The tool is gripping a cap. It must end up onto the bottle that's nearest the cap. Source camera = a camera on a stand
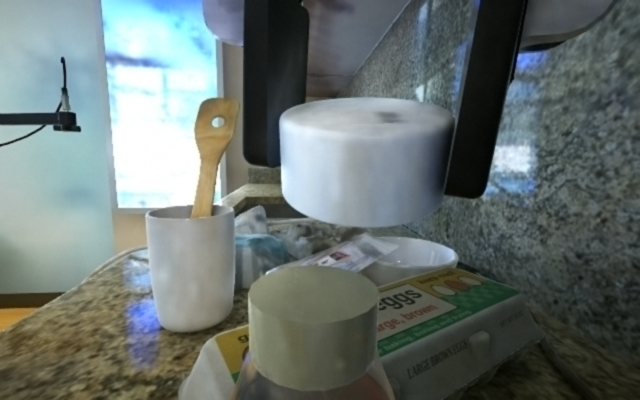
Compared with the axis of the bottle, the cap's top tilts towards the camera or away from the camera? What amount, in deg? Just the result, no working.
towards, 20 degrees
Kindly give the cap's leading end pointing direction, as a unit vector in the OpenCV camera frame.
[0.03, 0.88, 0.47]
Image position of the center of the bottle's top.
[313, 288]
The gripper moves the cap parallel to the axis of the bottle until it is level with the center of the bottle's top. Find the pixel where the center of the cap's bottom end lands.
[357, 289]
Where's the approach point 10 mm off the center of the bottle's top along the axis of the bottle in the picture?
[313, 253]
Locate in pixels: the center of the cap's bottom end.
[361, 185]
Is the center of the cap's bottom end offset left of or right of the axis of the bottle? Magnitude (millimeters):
right, 12.1 mm
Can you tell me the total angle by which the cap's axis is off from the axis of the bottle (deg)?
20 degrees
